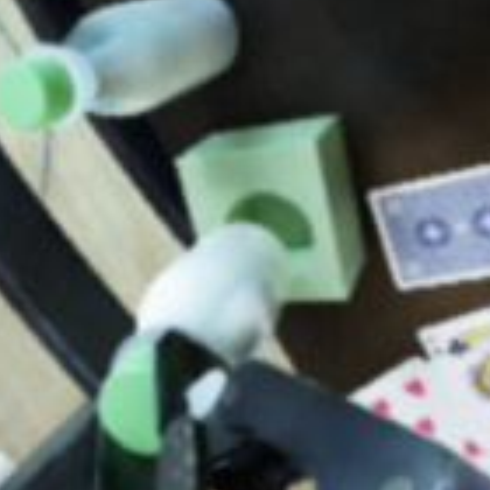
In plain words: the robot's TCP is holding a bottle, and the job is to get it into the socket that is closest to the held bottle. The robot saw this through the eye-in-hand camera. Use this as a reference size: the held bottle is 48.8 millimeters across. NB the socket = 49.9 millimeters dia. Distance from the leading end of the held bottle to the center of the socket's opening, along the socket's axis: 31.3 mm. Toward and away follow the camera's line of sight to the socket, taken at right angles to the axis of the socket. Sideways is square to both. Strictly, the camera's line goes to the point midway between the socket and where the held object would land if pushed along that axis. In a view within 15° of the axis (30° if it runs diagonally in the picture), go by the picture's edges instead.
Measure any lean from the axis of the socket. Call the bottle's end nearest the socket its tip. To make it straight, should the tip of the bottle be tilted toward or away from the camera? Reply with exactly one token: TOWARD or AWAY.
TOWARD
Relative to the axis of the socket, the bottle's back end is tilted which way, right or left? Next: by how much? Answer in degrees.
right, 0.8°
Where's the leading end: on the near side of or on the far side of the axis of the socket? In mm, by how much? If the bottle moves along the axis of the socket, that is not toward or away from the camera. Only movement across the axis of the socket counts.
far side, 6.4 mm
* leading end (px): [242, 271]
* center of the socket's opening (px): [268, 236]
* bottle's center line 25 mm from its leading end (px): [233, 283]
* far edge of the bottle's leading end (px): [213, 308]
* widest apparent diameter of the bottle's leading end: 99 px
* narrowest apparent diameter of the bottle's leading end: 94 px
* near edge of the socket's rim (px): [294, 203]
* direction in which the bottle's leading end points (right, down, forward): [0.17, -0.15, 0.97]
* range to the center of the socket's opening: 35.1 cm
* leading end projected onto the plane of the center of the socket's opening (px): [262, 245]
